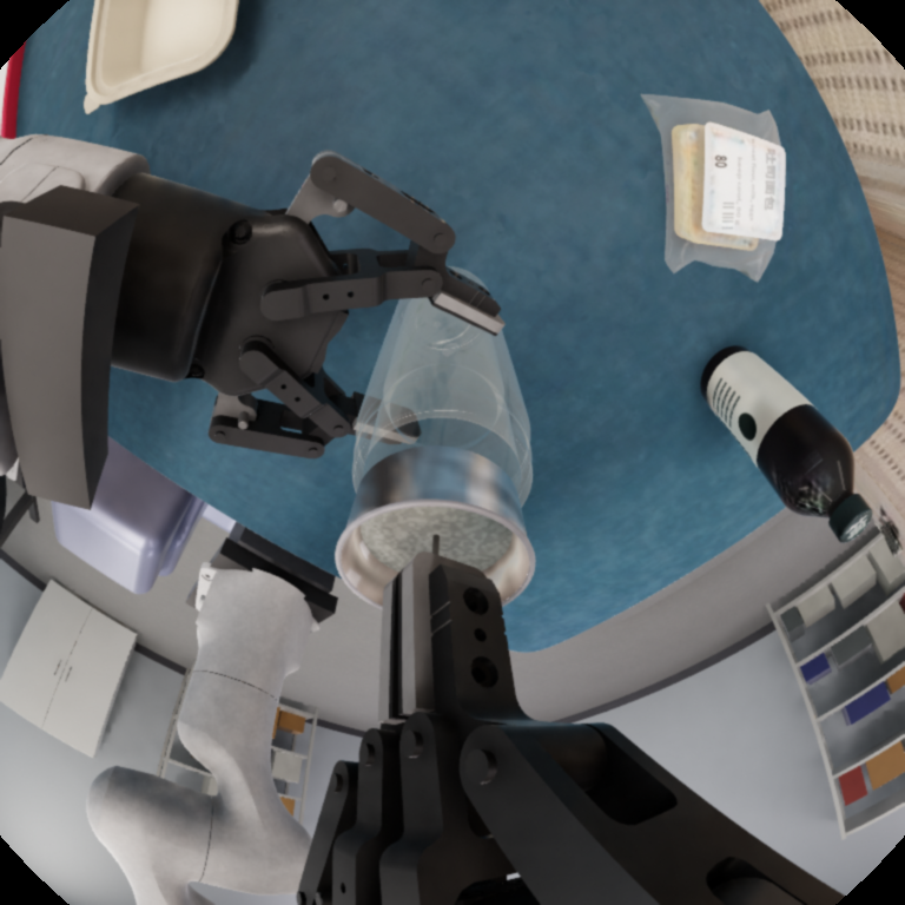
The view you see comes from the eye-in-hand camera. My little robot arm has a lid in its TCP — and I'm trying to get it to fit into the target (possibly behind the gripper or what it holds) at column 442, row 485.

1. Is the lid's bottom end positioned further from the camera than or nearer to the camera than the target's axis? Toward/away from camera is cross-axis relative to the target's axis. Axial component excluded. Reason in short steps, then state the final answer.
Leading end at (437, 511), target at (442, 485)
Gap along the axis ≈ 19.7 mm
Pushed straight in, it lands at (439, 467)
Its miss has a component of 18.0 px nearer to the camera
Scale that way ≈ 2.27 px/mm
Offset = 18.0 / 2.27 = 7.9 mm
Answer: Nearer

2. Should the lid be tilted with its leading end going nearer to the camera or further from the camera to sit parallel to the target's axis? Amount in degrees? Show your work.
Leading end at (437, 511)
10 mm back along its center line: (436, 537)
If it were straight, that would be at (436, 537)
The difference has a component of 0.1 px nearer to the camera
At about 2.36 px/mm, that's 0.1 / 2.36 = 0.0 mm
Its tail end leans asin(0.0 / 10) = 0° that way
Answer: 0 deg

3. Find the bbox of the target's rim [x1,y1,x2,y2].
[363, 419, 522, 537]

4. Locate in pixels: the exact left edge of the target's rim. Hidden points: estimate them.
(362, 482)

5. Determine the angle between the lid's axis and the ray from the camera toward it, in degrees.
46 deg

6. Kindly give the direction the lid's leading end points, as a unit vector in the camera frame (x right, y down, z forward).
[0.01, -0.61, 0.79]

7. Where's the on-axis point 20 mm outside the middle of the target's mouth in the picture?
(441, 530)
